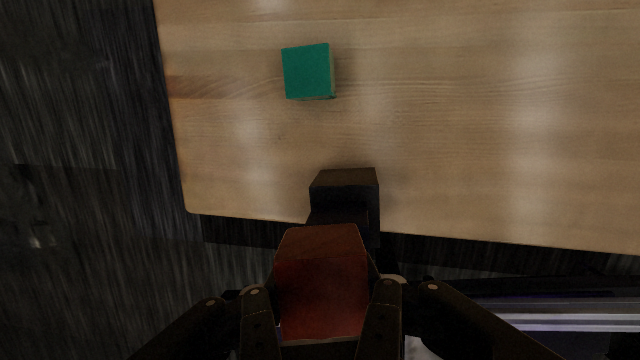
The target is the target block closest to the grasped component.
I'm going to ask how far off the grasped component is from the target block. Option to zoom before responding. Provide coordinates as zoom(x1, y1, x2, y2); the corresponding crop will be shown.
zoom(240, 190, 400, 350)
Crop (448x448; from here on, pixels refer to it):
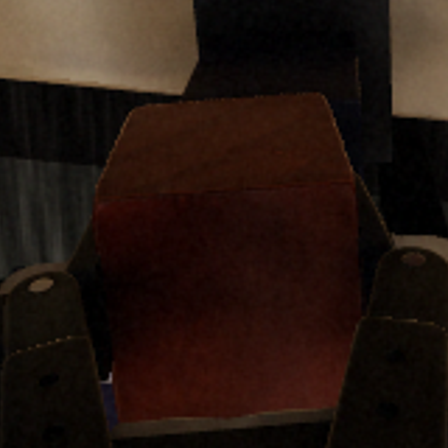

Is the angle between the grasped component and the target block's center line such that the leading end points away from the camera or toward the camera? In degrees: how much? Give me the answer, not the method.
9 degrees away

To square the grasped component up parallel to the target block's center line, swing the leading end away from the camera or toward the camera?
toward

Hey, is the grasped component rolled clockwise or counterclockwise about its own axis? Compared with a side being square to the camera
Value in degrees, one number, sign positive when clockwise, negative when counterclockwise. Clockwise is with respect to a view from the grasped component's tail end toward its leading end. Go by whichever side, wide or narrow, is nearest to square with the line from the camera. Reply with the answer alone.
-5

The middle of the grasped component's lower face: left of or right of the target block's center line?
left

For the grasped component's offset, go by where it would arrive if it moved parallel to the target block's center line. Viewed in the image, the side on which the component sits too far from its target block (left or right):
Left

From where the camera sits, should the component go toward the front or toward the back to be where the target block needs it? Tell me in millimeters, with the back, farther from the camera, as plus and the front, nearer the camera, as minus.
+1.5 mm

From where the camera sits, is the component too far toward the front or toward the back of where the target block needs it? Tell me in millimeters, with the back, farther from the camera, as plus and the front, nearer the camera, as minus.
-1.5 mm

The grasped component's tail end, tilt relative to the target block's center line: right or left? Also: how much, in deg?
7 degrees right

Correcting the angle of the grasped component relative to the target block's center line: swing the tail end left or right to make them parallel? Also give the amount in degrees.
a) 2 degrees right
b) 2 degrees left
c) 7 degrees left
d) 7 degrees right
c

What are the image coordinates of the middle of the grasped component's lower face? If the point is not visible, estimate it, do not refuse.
[235, 188]

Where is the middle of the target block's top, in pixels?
[272, 181]

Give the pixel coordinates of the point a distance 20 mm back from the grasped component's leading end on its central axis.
[235, 229]

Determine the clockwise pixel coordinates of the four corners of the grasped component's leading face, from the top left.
[131, 104], [324, 89], [335, 270], [151, 282]

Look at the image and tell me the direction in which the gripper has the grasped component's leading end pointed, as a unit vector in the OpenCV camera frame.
[0.02, -0.15, 0.99]

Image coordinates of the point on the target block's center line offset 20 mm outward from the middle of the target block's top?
[265, 228]

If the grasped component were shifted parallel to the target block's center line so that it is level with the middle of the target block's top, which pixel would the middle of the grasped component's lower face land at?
[240, 169]
